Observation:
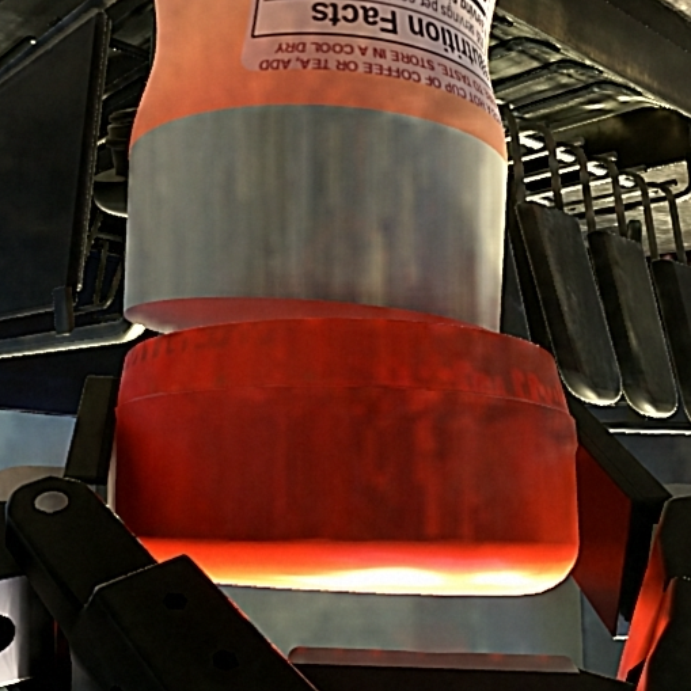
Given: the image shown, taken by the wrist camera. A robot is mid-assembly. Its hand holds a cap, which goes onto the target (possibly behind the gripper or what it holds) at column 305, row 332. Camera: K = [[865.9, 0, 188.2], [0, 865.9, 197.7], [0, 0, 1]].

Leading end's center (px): (332, 366)
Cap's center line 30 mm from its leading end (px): (336, 552)
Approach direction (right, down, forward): [0.09, -0.96, 0.28]
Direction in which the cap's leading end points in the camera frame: [0.04, -0.93, 0.36]
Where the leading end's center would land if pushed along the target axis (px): (333, 330)

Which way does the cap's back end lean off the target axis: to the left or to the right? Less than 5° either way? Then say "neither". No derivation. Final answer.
neither

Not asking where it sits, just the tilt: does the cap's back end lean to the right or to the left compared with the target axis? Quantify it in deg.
Right, 3°

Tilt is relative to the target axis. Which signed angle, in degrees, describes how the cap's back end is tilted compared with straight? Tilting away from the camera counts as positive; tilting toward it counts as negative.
-4°

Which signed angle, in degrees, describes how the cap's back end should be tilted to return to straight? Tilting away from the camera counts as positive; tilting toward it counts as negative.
+4°
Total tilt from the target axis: 6°
